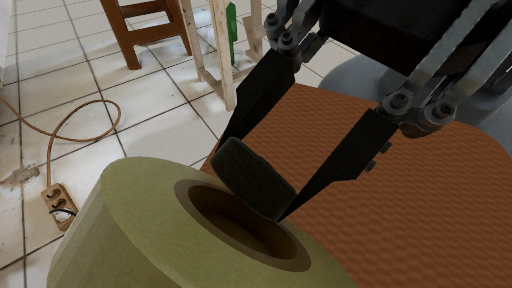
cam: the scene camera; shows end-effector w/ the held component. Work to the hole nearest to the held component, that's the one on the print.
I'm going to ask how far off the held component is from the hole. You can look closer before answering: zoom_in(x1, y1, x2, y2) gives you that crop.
zoom_in(120, 58, 350, 288)
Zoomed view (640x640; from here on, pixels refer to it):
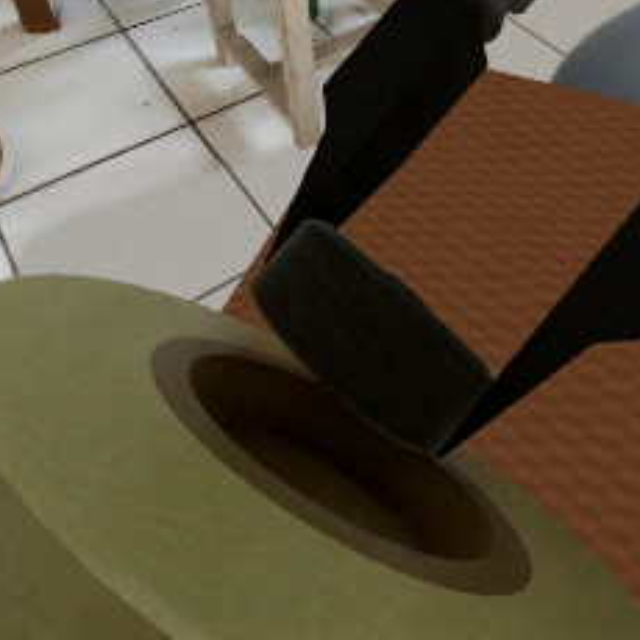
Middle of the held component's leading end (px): (333, 374)
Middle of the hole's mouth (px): (344, 440)
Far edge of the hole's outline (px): (357, 405)
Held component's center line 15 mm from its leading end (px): (393, 307)
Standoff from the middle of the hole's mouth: 4 mm
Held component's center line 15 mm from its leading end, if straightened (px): (377, 295)
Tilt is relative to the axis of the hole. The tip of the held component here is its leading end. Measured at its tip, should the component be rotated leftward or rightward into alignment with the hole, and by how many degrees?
Rightward, 12°
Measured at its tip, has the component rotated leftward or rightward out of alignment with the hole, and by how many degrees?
Leftward, 12°
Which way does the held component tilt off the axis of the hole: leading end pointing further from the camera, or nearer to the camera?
Nearer
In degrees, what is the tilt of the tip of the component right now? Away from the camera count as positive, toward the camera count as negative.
-2°
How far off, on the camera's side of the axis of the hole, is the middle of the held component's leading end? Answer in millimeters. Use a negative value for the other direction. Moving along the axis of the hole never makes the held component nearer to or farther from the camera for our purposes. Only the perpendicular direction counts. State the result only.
-17
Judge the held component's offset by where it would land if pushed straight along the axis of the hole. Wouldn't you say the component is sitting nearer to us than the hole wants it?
No
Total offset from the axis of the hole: 18 mm
